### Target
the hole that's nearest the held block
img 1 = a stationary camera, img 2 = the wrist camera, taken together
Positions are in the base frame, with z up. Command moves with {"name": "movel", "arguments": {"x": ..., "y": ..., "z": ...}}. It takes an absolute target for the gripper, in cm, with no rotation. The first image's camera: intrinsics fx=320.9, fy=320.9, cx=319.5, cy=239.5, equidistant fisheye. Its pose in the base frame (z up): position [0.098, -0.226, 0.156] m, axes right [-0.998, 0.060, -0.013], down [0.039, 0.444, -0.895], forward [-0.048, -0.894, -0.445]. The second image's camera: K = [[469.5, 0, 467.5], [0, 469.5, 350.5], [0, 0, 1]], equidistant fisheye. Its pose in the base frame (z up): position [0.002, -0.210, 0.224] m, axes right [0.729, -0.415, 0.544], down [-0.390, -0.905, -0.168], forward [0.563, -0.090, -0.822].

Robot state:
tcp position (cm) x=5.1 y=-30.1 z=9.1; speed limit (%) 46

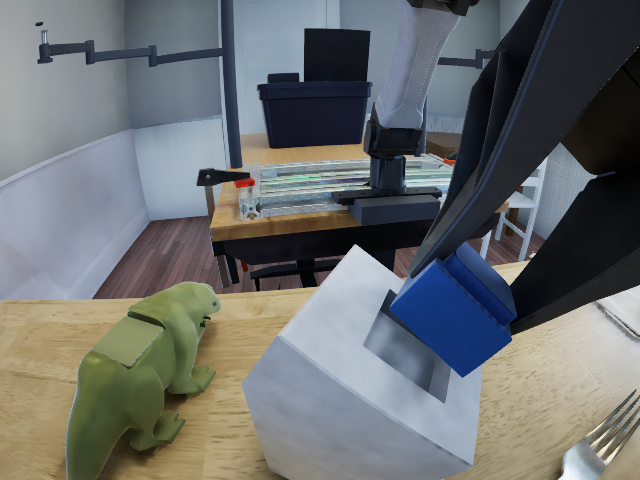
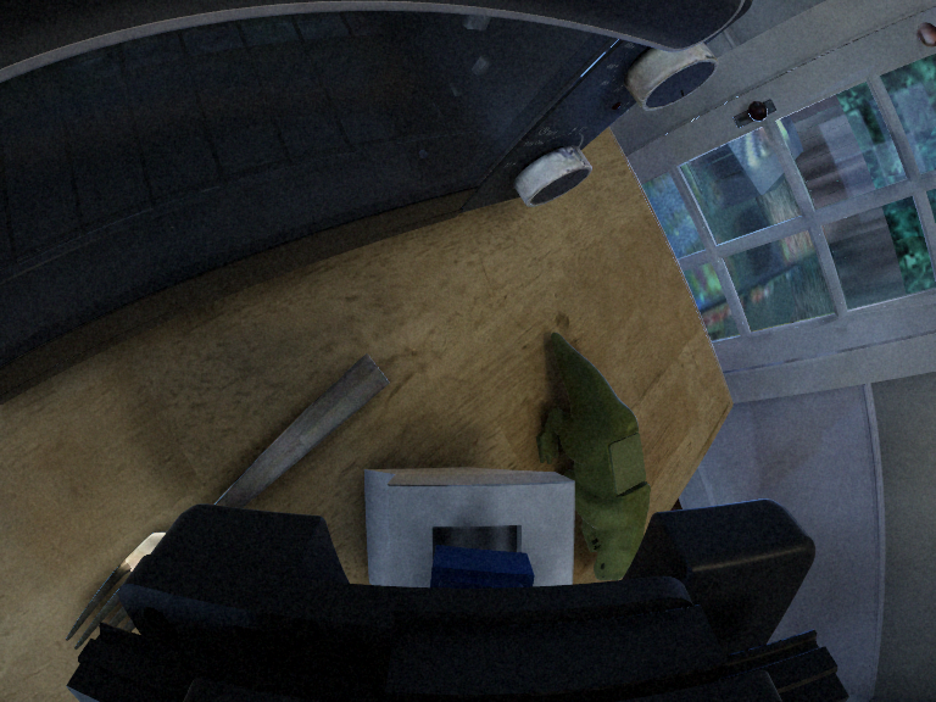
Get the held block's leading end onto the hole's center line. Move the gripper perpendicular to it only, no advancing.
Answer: {"name": "movel", "arguments": {"x": 5.4, "y": -29.6, "z": 9.2}}

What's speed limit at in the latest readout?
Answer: 46%
